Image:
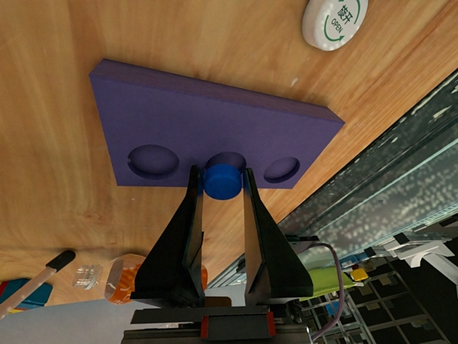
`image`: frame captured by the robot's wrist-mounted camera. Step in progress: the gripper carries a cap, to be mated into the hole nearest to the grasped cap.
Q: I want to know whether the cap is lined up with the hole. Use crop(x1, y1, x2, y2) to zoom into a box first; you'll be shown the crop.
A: crop(160, 100, 260, 200)
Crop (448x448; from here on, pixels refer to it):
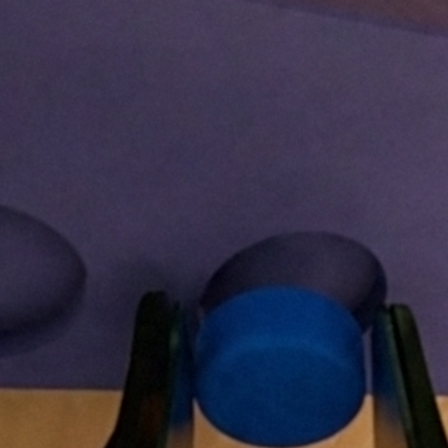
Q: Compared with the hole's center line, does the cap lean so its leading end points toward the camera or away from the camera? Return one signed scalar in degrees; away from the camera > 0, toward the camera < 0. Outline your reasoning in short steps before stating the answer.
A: Leading end at (280, 349)
10 mm back along its center line: (280, 391)
If it were straight, that would be at (290, 392)
The difference has a component of 3.2 px toward the camera
At about 3.51 px/mm, that's 3.2 / 3.51 = 0.9 mm
Its back end leans asin(0.9 / 10) = 5° that way, so its leading end points away from the camera
Answer: 5
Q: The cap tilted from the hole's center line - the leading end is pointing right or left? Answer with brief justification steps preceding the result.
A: Leading end at (280, 349)
10 mm back along its center line: (280, 391)
If it were straight, that would be at (290, 392)
The difference has a component of 8.8 px left
At about 5.78 px/mm, that's 8.8 / 5.78 = 1.5 mm
Its back end leans asin(1.5 / 10) = 9° that way, so its leading end points right
Answer: right
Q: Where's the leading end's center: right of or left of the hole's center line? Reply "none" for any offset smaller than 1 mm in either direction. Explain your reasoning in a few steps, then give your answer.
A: Leading end at (280, 349), hole at (294, 304)
Gap along the axis ≈ 9.6 mm
Pushed straight in, it lands at (272, 312)
Its miss has a component of 23.9 px left
Scale that way ≈ 5.26 px/mm
Offset = 23.9 / 5.26 = 4.5 mm
Answer: left
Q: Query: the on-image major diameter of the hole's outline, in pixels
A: 192
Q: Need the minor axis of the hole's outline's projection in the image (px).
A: 131
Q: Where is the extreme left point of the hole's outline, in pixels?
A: (201, 327)
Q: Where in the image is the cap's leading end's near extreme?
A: (265, 287)
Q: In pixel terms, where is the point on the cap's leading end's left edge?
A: (199, 360)
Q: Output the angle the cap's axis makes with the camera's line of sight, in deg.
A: 45
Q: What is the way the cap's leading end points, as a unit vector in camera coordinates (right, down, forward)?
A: [-0.03, -0.69, 0.73]
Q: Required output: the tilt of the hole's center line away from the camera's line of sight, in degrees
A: 47
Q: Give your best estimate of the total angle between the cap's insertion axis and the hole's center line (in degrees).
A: 10
